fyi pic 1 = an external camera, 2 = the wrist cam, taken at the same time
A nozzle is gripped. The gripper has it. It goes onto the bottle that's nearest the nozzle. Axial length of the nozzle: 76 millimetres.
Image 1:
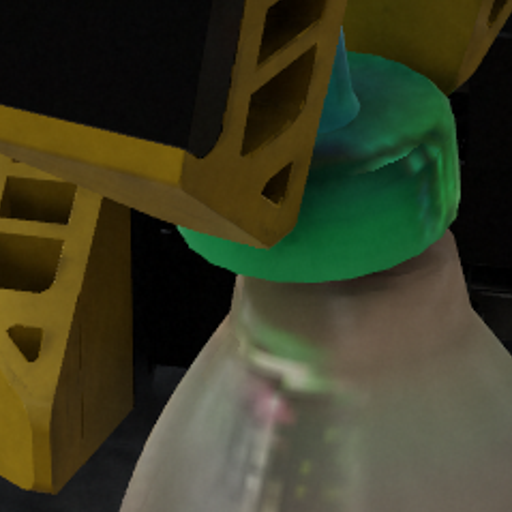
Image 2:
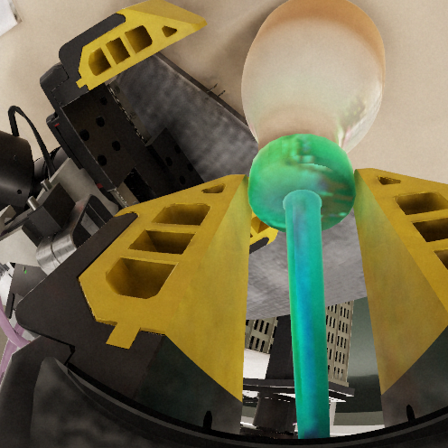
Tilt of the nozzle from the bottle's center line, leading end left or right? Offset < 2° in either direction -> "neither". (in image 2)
Left

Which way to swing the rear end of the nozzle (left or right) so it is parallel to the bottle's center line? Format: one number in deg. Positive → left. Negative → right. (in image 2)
8

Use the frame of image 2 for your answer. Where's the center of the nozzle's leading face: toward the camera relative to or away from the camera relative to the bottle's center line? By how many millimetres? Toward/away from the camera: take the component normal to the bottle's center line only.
Away, 1 mm

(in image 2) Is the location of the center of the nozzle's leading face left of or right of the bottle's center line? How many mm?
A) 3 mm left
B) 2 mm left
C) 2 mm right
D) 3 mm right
D

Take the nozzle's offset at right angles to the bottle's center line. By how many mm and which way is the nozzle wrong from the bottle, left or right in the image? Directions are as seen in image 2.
3 mm right

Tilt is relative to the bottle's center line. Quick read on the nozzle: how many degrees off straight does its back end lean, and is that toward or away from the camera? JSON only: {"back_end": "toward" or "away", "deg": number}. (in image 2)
{"back_end": "toward", "deg": 6}

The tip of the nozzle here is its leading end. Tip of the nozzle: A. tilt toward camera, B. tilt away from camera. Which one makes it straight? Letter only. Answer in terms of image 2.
A
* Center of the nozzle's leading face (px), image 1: (316, 208)
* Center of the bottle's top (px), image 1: (347, 243)
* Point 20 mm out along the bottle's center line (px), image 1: (343, 77)
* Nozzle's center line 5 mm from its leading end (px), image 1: (313, 170)
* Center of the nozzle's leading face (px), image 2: (301, 174)
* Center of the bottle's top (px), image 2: (294, 159)
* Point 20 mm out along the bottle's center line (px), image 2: (282, 205)
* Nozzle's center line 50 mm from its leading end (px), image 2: (305, 323)
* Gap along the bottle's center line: 5 mm
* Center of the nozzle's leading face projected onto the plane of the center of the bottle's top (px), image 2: (303, 164)
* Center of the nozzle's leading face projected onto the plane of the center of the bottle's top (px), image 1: (318, 249)
